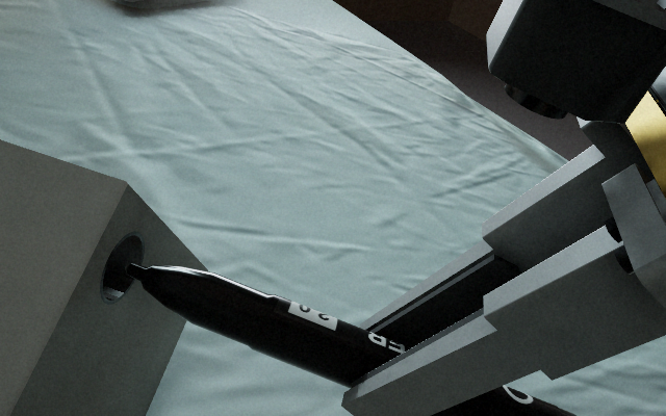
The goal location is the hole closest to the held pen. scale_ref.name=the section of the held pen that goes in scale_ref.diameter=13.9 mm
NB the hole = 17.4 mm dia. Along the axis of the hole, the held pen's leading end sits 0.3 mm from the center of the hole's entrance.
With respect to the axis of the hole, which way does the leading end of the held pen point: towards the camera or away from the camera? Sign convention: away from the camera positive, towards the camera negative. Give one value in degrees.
-10
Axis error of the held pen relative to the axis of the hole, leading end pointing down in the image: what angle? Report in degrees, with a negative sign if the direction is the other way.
-2
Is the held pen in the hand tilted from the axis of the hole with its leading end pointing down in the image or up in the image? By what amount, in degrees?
up, 2 degrees
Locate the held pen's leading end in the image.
(124, 266)
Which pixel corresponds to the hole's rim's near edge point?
(108, 262)
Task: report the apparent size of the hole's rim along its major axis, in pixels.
70 px
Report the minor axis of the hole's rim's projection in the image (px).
30 px
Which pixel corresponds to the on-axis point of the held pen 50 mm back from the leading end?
(306, 338)
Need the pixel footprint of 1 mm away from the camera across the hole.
1.7
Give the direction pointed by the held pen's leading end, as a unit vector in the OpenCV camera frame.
[-0.93, -0.37, -0.02]
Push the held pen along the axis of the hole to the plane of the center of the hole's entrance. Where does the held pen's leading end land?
(123, 266)
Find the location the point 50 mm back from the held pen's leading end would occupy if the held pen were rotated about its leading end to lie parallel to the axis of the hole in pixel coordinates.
(307, 331)
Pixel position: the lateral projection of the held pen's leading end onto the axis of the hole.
(124, 268)
